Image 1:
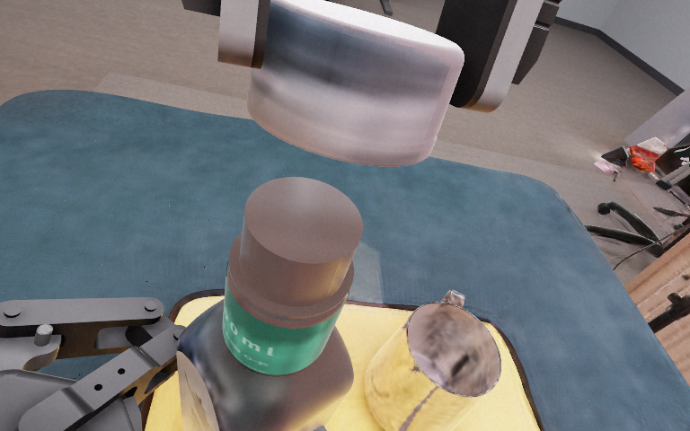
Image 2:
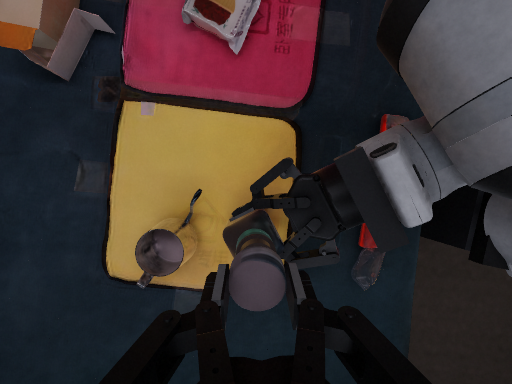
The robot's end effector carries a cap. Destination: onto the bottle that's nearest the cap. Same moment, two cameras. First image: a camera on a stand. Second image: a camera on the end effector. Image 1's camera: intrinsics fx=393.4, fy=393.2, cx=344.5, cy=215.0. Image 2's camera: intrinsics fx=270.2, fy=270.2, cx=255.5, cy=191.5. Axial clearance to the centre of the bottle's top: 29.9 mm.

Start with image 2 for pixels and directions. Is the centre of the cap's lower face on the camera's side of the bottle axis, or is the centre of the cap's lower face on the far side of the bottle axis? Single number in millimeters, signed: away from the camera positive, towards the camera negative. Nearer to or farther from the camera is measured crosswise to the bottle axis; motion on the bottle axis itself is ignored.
-2
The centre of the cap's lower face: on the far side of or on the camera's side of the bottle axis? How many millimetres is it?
2 mm to the camera's side
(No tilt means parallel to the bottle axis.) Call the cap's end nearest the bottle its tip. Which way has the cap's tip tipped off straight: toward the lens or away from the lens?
Toward the lens, by 11°.
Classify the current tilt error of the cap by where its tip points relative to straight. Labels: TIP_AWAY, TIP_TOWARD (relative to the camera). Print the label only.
TIP_TOWARD
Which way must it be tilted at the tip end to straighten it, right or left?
left
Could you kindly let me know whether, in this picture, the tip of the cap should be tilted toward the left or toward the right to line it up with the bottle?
The tip should be tilted toward the left.
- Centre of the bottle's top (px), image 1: [305, 215]
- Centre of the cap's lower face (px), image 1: [341, 123]
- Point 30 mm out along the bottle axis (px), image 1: [332, 117]
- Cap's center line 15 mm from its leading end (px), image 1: [359, 50]
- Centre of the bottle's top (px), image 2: [257, 261]
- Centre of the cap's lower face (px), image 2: [257, 270]
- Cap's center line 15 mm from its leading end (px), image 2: [257, 282]
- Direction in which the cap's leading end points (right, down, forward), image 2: [-0.02, -0.23, 0.97]
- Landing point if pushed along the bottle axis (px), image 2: [255, 259]
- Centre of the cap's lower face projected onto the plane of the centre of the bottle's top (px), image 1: [312, 221]
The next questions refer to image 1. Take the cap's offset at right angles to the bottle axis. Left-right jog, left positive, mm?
2 mm
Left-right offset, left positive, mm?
-2 mm
